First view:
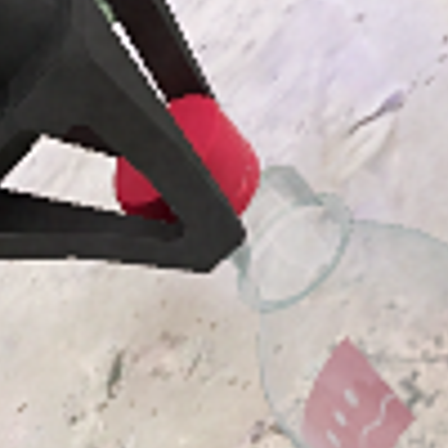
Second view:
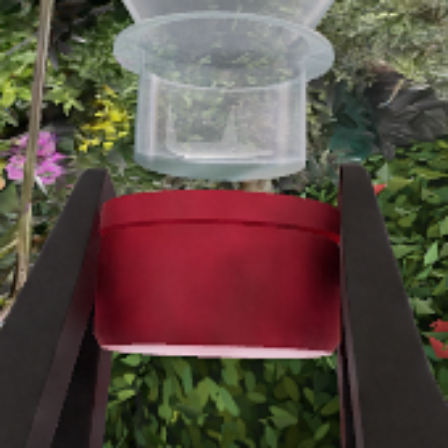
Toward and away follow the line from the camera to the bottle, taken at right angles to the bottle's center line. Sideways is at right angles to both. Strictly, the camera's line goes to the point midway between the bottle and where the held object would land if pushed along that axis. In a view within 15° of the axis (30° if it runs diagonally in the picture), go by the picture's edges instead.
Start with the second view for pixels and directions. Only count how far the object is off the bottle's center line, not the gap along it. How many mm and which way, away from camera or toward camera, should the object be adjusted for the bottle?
9.4 mm away from the camera.
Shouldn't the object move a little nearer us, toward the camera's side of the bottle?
No
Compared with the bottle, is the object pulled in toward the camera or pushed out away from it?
Pulled in
